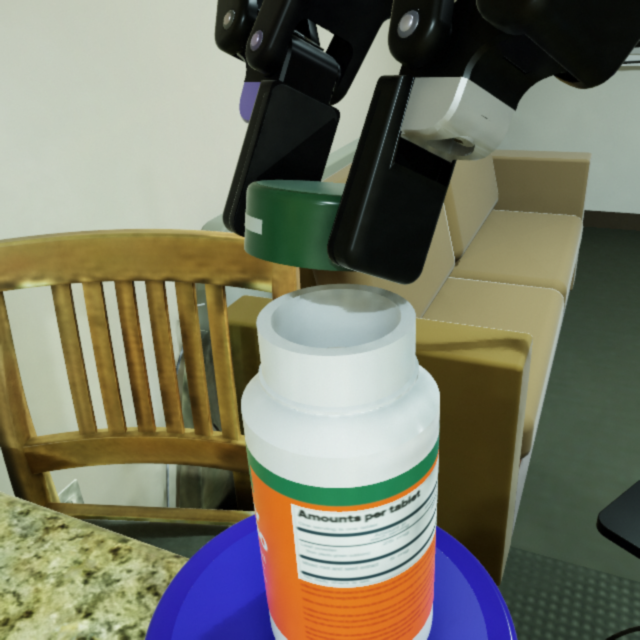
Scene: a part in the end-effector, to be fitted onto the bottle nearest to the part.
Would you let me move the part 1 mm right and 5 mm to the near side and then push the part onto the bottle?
No. Swing the part's rear end 8° left and 11° to the near side, pivoting on its lower end. Then make that move, and slide it straight on.
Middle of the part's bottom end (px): (326, 253)
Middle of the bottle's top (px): (335, 315)
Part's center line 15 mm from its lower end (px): (331, 188)
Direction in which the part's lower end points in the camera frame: [-0.08, 0.96, 0.28]
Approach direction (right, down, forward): [0.06, 0.89, 0.45]
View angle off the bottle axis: 63°

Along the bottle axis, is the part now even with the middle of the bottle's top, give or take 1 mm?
No
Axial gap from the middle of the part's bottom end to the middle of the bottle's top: 14 mm
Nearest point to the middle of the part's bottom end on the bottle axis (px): (332, 260)
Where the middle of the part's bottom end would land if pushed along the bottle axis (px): (329, 307)
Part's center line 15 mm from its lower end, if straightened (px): (322, 190)
